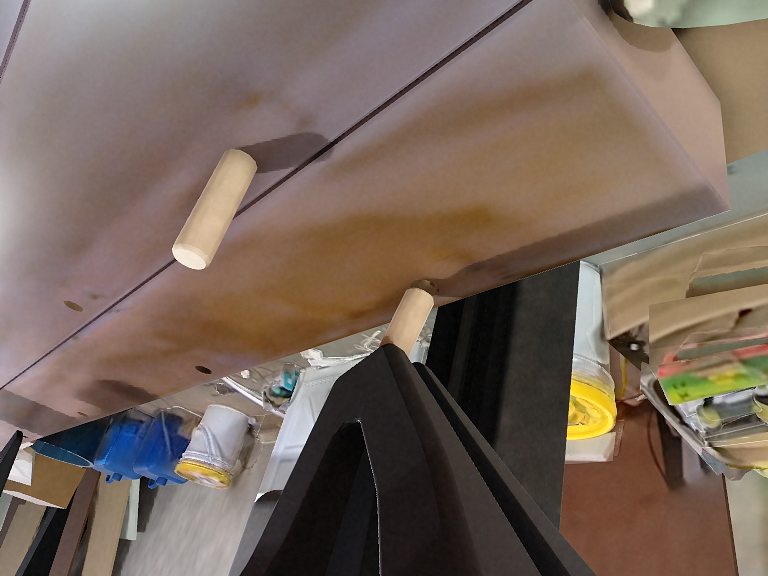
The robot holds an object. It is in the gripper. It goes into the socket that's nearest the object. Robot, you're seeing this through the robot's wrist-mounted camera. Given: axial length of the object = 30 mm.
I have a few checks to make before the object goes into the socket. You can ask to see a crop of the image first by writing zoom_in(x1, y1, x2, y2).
zoom_in(380, 250, 480, 350)
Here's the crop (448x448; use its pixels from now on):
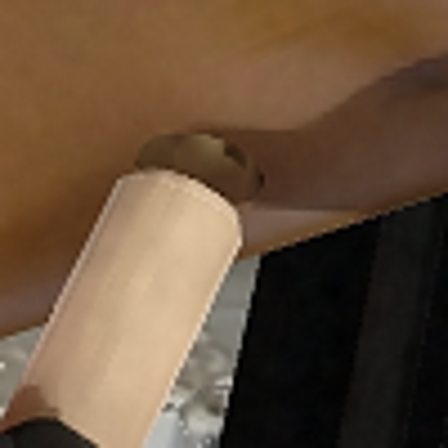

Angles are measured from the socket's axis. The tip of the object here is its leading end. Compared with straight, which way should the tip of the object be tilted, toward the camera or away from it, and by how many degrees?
Away from the camera, 14°

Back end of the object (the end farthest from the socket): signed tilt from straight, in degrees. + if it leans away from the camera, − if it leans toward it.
14°

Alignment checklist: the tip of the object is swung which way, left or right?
right

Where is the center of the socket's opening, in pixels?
(200, 170)

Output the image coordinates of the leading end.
(186, 196)

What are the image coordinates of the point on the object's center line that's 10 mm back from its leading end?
(84, 409)

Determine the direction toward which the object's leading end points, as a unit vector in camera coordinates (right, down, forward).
[0.43, -0.85, 0.29]

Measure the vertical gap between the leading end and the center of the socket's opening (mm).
2

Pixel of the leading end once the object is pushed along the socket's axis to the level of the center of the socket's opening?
(194, 163)

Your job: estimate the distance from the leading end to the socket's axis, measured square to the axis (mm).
0
